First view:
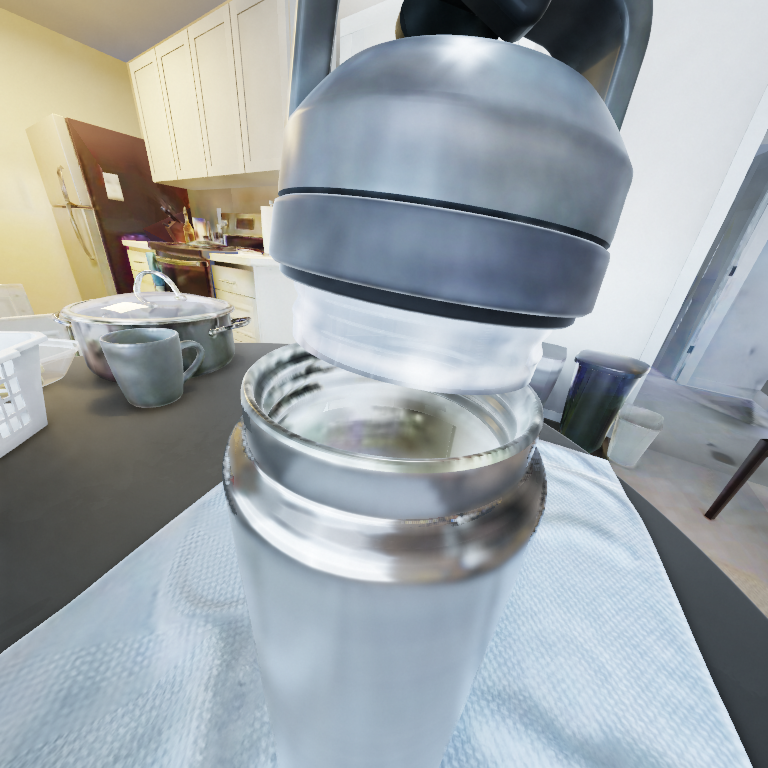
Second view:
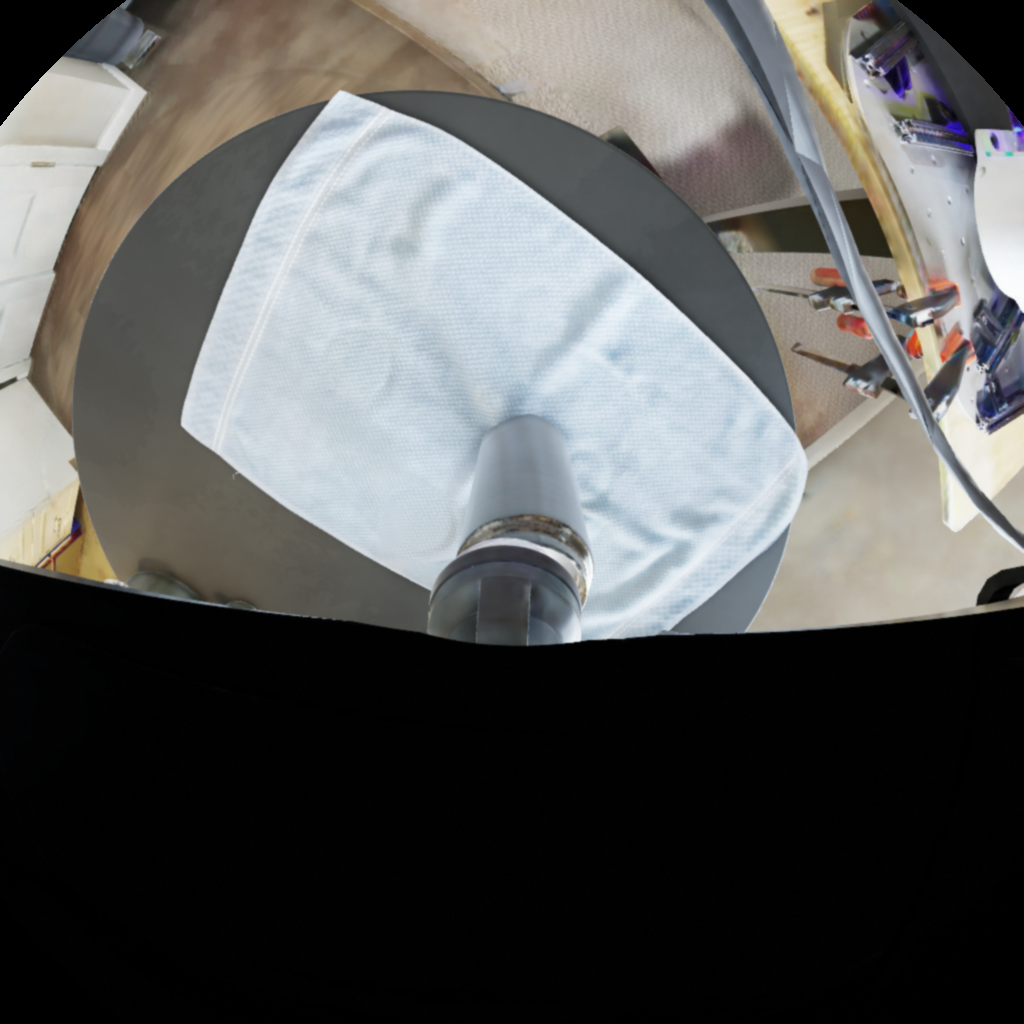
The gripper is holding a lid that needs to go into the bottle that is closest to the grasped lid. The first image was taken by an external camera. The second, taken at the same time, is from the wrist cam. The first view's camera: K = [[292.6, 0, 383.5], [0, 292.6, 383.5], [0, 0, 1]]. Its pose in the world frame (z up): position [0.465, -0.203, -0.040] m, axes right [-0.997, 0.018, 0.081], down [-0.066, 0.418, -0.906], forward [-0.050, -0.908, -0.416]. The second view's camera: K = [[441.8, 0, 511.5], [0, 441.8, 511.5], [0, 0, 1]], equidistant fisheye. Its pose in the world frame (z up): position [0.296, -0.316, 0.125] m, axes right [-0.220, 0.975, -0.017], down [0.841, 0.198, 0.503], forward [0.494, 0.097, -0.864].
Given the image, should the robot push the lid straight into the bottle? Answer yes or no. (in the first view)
No. Swing the lid's rear end 5° left, pivoting on its leading end. Move the lid 4.2 mm left and 12.4 mm closer to the camera. Then slide it straight in.
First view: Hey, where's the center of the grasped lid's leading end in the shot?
(411, 343)
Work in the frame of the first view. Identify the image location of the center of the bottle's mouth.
(392, 371)
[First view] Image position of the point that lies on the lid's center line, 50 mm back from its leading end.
(454, 135)
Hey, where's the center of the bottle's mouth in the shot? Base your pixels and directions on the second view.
(524, 595)
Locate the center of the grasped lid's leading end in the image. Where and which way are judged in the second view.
(506, 589)
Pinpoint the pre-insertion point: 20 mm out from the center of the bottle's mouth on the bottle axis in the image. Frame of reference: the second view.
(524, 619)
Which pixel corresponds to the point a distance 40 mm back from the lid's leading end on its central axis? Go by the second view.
(503, 637)
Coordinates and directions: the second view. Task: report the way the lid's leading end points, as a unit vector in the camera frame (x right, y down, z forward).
[0.02, -0.43, 0.90]
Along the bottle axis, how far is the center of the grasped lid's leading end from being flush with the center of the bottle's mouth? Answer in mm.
4.7 mm
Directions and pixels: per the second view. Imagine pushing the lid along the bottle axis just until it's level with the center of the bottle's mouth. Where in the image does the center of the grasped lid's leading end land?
(506, 584)
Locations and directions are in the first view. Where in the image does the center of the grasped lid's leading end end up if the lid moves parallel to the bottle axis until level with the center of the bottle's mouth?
(409, 358)
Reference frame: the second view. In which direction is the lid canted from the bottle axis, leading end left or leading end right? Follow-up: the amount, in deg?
0°
